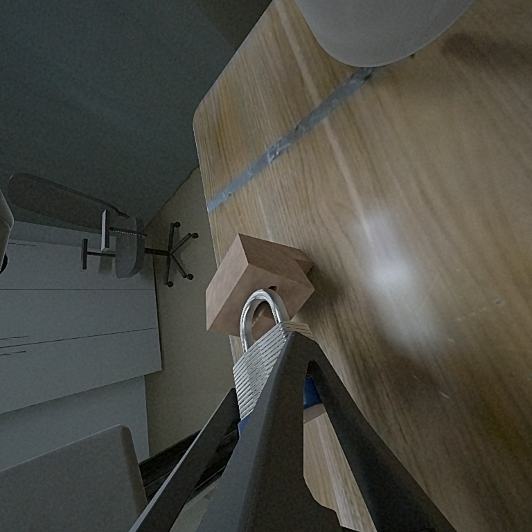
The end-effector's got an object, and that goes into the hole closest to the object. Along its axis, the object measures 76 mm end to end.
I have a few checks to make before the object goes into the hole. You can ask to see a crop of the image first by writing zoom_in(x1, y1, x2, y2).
zoom_in(170, 210, 370, 410)
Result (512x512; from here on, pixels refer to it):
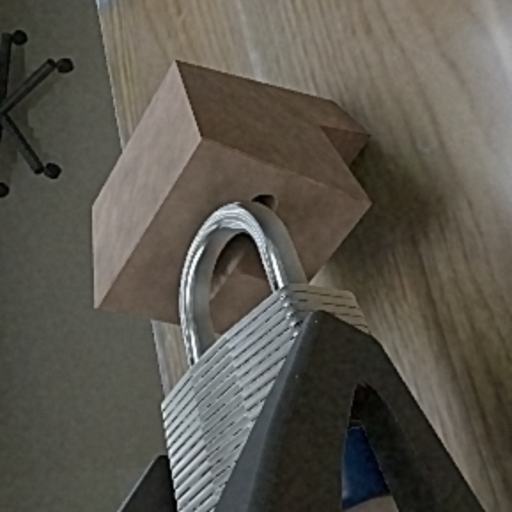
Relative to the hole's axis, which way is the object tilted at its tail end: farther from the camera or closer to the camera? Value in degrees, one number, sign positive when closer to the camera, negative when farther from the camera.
-11.9
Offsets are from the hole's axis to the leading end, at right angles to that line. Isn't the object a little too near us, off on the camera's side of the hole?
Yes
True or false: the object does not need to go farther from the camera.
False
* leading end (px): (213, 219)
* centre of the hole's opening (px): (231, 251)
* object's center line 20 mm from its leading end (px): (232, 283)
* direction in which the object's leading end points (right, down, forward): [-0.26, -0.68, 0.68]
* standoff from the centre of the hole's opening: 2 mm
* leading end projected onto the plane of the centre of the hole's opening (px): (212, 214)
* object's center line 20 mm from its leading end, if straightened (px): (230, 272)
